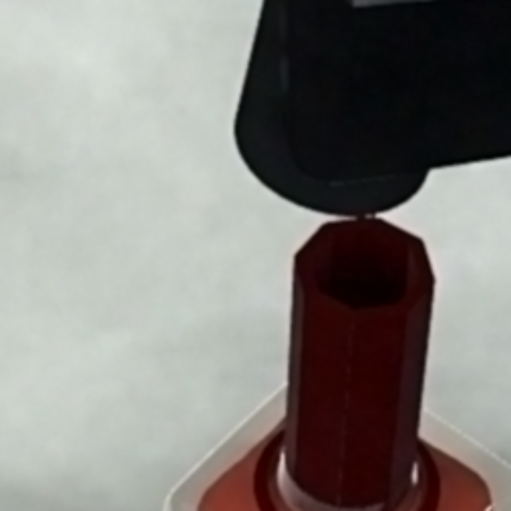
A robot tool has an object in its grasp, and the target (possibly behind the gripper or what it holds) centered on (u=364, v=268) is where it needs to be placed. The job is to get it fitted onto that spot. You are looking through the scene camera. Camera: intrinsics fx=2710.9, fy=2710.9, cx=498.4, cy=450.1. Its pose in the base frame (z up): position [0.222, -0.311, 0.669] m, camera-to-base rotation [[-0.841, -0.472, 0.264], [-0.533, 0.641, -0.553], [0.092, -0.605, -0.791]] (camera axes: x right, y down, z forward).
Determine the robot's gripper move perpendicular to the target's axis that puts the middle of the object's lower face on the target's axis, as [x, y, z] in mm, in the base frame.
[-2.6, -2.4, 0.0]
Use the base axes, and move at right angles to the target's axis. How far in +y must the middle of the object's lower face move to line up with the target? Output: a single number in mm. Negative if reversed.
-2.4
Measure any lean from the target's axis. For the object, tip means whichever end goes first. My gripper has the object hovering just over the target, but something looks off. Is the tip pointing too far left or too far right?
Too far left.
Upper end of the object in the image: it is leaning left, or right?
right
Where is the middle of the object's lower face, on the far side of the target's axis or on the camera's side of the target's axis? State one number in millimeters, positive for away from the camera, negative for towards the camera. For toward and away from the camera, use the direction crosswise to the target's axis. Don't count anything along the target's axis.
-0.7
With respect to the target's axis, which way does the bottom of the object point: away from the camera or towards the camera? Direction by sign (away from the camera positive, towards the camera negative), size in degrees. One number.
-1
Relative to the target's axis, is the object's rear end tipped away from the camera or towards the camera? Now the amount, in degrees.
Away, 1°
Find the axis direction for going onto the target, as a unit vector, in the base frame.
[0.00, 0.00, -1.00]
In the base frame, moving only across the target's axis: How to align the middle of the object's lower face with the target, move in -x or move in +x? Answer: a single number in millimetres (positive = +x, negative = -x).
-2.6
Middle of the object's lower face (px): (332, 144)
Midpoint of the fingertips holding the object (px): (409, 40)
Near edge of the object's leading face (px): (327, 217)
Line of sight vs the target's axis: 41°
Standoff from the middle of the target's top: 16.1 mm
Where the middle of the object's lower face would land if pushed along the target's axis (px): (324, 271)
